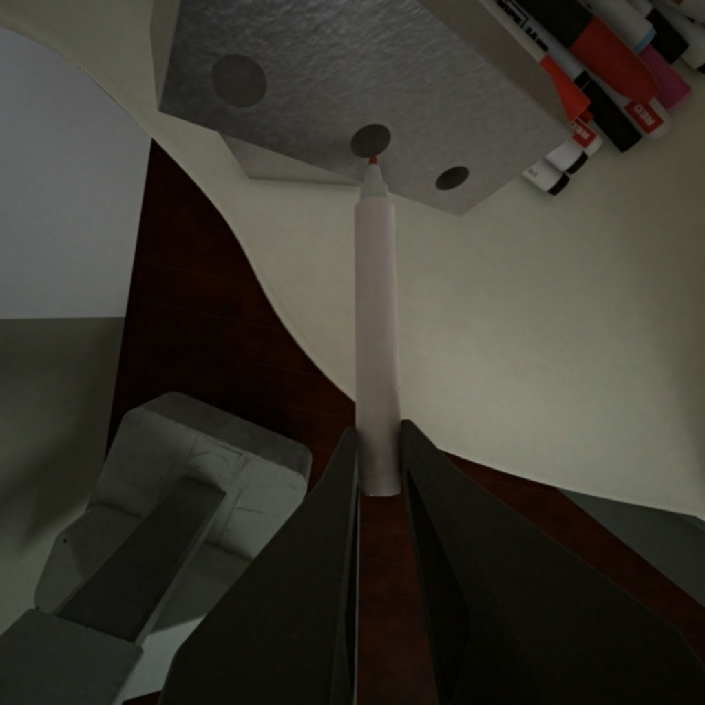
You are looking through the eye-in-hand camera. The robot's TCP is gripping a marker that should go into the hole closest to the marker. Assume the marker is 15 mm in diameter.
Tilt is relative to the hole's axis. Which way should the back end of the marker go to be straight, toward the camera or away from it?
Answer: Away from the camera, by 3°.
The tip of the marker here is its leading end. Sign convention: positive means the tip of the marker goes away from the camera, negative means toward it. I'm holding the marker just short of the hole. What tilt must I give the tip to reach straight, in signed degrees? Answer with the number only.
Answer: -3
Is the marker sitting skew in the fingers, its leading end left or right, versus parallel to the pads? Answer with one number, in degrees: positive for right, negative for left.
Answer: +2
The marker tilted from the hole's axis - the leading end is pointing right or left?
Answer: Right
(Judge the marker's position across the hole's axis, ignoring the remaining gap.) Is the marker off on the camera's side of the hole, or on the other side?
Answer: the other side
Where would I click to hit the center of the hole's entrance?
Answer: (370, 141)
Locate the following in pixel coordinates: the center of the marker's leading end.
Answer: (372, 155)
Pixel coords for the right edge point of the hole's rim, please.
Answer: (390, 134)
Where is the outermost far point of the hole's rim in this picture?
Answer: (374, 156)
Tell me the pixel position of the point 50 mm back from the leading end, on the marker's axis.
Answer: (375, 275)
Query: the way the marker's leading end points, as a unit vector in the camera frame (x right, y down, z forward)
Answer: [0.00, -0.98, 0.22]
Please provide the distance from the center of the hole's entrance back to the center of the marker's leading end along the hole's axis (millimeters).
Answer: 3.1 mm
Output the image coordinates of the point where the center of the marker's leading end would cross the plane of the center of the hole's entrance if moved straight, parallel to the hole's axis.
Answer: (371, 148)
